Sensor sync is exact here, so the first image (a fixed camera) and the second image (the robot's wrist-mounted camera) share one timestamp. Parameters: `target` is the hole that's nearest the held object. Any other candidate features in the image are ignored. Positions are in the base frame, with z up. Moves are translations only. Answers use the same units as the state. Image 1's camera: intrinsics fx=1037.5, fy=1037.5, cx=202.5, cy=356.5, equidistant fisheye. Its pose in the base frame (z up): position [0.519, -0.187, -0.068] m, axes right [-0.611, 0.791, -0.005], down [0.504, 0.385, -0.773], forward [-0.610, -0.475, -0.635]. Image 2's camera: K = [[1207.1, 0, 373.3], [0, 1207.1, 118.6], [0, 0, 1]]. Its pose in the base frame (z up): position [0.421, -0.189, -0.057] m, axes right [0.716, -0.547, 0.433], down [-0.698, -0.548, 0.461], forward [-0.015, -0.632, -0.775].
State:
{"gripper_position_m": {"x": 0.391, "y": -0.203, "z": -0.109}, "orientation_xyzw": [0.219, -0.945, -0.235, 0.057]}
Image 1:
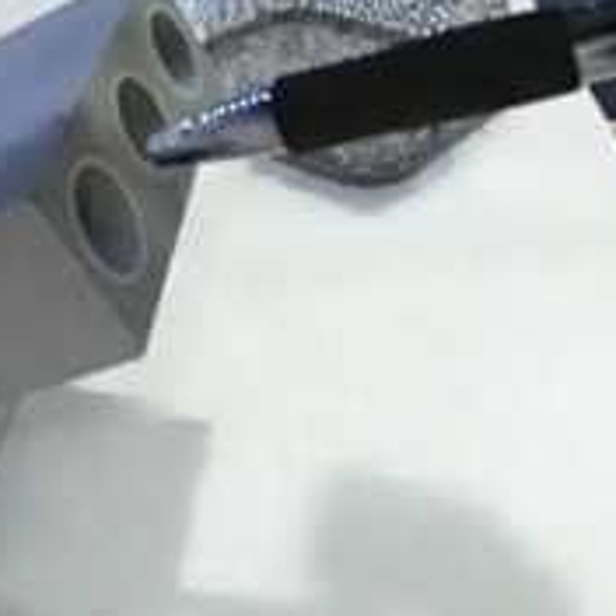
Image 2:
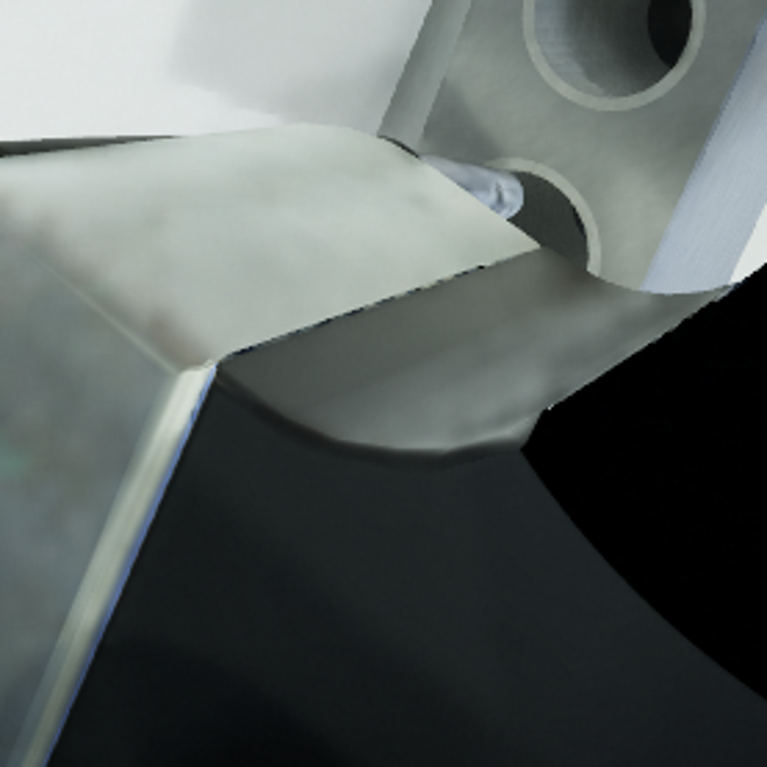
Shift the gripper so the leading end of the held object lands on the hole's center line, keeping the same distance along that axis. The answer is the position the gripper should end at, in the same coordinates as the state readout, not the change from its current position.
{"x": 0.388, "y": -0.206, "z": -0.106}
